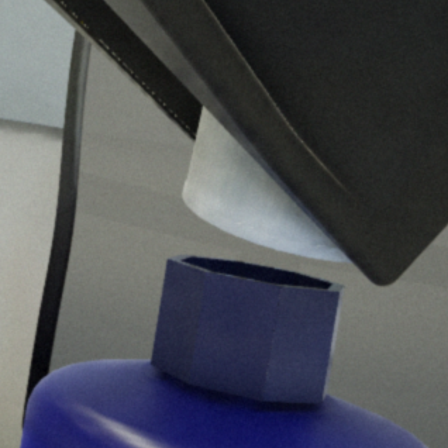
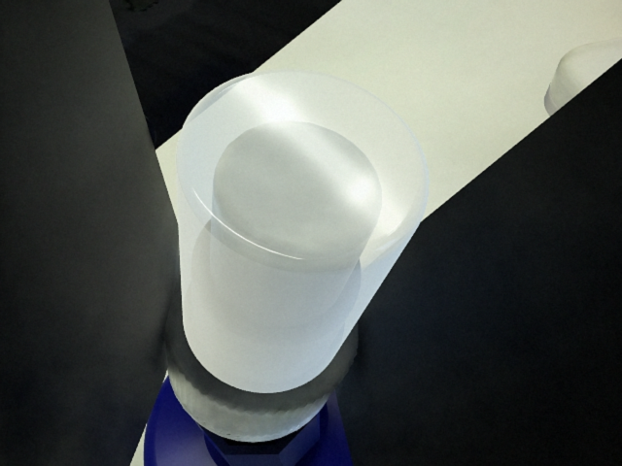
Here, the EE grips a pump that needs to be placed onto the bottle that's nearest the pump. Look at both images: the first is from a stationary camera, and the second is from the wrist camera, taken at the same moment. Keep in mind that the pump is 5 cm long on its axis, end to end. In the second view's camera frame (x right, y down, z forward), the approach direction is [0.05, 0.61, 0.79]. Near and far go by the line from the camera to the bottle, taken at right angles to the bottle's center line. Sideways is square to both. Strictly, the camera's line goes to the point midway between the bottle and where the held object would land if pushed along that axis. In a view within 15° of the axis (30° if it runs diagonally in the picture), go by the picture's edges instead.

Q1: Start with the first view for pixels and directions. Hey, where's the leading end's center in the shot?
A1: (293,218)

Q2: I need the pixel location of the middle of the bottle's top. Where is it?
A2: (256,272)

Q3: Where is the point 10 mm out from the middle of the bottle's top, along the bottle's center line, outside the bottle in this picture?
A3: (269,191)

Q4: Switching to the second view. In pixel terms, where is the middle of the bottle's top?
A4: (255,390)

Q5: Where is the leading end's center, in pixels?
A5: (254,352)

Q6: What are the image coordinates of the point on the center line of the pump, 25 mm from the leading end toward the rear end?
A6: (273,285)

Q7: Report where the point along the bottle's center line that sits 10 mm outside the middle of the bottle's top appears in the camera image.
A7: (246,367)

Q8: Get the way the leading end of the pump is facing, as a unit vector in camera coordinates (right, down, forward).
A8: [-0.18, 0.52, 0.83]

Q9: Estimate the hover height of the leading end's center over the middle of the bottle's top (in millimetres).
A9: 7.1

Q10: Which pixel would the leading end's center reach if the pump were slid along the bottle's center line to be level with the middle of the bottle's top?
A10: (260,369)

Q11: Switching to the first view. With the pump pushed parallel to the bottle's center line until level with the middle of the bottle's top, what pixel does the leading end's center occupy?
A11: (283,275)

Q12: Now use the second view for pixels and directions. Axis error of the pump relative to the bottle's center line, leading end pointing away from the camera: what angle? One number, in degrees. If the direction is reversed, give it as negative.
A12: 10

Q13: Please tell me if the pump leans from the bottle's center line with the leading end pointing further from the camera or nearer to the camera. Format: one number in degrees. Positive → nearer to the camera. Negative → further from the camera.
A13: -10

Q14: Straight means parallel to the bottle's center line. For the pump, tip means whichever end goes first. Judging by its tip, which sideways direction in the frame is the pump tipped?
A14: Left

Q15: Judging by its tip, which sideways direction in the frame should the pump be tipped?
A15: Right

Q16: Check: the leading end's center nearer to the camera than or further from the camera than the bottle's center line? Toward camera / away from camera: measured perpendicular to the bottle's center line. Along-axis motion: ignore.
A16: Further

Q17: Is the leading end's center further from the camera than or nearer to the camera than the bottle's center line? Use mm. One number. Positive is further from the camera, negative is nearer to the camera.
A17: 3.2
